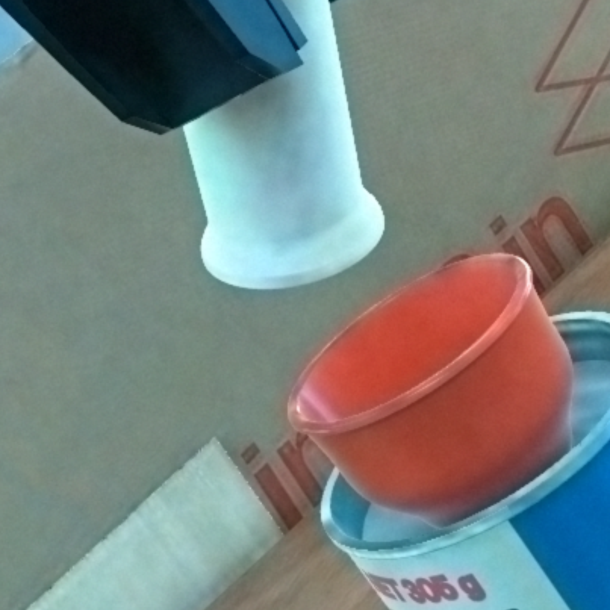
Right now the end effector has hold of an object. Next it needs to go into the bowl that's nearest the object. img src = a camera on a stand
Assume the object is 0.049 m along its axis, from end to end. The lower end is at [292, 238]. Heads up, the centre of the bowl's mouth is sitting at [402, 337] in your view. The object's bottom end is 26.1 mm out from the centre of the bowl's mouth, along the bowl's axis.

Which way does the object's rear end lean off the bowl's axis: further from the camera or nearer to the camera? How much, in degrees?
18° nearer
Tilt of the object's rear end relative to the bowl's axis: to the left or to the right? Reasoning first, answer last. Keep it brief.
Lower end at [292, 238]
20 mm back along its center line: [267, 126]
If it were straight, that would be at [221, 136]
The difference has a component of 43.5 px to the right
At about 6.57 px/mm, that's 43.5 / 6.57 = 6.6 mm
Its rear end leans asin(6.6 / 20) = 19° that way, so its lower end points to the left
Final answer: right
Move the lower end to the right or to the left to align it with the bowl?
right
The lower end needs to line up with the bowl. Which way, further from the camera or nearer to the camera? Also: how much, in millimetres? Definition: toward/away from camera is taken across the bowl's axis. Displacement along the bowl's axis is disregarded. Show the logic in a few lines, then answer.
Lower end at [292, 238], bowl at [402, 337]
Gap along the axis ≈ 26.1 mm
Pushed straight in, it lands at [381, 366]
Its miss has a component of 12.0 px nearer to the camera
Scale that way ≈ 2.07 px/mm
Offset = 12.0 / 2.07 = 5.8 mm
Final answer: 5.8 mm further
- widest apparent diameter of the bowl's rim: 257 px
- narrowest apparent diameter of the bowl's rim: 86 px
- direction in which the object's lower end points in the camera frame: [0.23, 0.81, 0.54]
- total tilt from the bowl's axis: 26°
